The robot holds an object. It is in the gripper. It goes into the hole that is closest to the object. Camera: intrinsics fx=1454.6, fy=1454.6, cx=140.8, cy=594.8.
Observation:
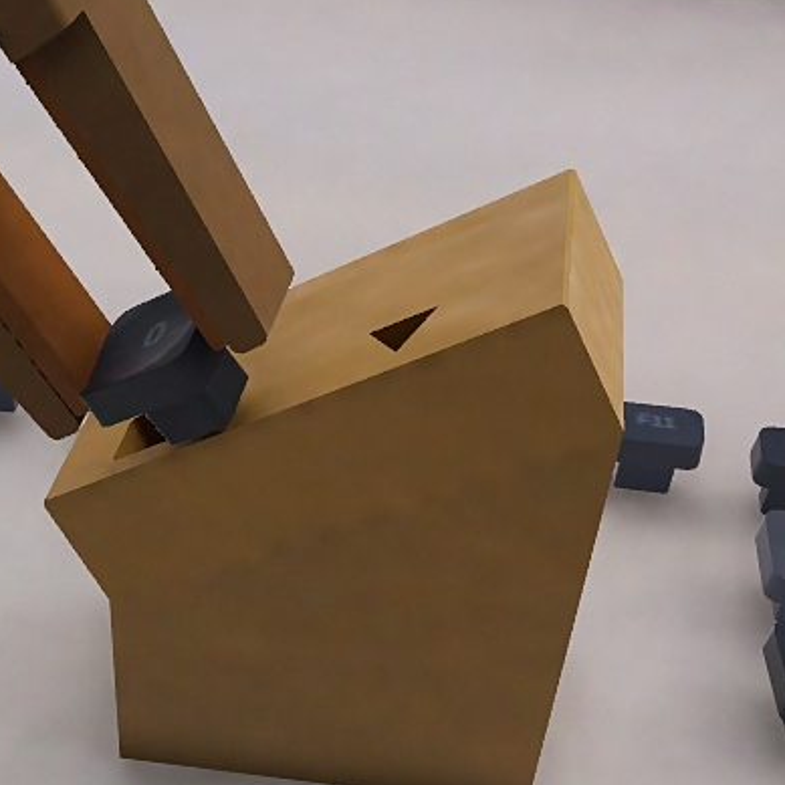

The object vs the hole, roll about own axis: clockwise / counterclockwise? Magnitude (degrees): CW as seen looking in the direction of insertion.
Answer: clockwise, 10 degrees

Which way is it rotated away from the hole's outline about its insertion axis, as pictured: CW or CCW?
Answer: CW

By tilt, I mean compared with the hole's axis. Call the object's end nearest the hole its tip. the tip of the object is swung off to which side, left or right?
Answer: right

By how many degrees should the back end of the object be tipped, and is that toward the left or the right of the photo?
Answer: 7°, toward the right.

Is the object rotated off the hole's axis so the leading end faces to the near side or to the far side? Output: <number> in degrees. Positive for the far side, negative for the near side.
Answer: 4

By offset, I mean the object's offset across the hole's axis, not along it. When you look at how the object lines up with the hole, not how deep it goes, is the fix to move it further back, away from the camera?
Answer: Yes

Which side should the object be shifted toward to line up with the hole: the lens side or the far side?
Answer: the far side

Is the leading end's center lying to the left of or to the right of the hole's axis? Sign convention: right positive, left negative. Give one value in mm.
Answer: 6

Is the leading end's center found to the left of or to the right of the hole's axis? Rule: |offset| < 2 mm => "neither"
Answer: right
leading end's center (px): [209, 410]
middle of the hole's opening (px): [155, 426]
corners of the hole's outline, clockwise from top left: [131, 418], [199, 391], [180, 435], [111, 462]
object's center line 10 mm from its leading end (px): [156, 344]
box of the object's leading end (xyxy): [168, 373, 250, 446]
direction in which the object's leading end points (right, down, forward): [0.59, 0.64, 0.49]
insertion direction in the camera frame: [0.51, 0.74, 0.44]
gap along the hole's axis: 1 mm
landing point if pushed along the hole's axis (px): [215, 419]
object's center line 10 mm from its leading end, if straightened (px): [164, 336]
